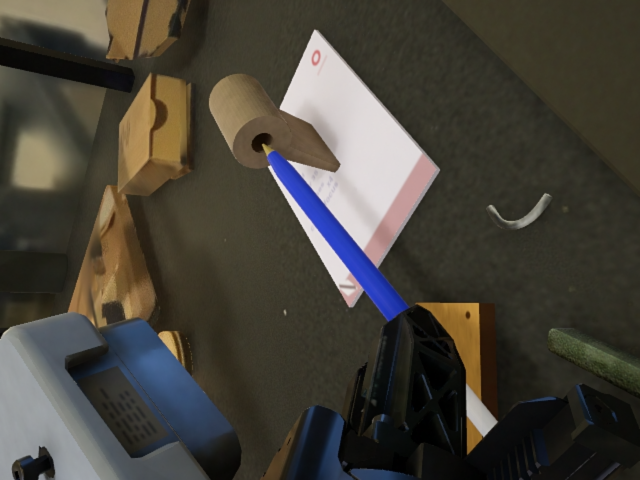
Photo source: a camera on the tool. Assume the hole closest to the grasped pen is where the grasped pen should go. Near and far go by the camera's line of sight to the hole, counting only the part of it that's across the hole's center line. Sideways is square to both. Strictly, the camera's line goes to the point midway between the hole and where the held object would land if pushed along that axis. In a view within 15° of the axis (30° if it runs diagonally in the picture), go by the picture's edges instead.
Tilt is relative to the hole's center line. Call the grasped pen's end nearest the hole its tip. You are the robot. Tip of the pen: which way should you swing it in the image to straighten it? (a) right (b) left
a
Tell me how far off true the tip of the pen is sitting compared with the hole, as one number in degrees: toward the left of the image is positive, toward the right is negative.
5°
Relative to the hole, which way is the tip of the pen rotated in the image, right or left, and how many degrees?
Left, 5 degrees
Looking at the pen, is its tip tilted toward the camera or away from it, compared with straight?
toward
